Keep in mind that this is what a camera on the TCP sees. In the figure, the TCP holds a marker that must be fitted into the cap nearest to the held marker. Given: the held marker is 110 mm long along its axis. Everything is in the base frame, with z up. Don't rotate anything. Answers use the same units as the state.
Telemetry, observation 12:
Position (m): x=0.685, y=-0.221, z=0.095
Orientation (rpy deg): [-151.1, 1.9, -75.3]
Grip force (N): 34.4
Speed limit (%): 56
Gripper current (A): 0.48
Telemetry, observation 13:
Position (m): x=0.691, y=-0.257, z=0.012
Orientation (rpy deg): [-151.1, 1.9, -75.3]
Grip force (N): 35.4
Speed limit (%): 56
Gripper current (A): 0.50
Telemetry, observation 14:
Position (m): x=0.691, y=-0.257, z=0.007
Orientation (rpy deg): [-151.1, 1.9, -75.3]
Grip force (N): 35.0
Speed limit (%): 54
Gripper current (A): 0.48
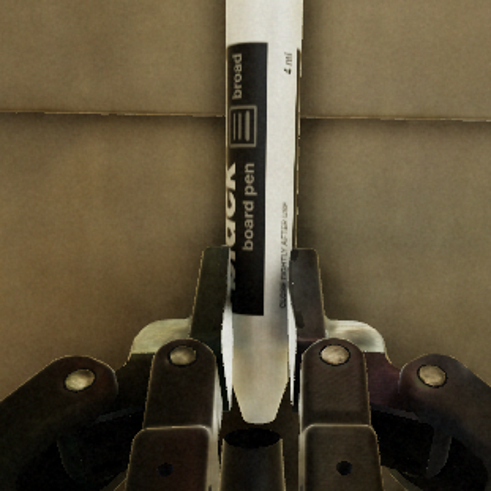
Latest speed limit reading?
54%

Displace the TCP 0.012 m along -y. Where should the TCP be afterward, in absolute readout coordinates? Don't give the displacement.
x=0.691, y=-0.269, z=0.007

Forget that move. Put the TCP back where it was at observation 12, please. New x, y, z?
x=0.685, y=-0.221, z=0.095
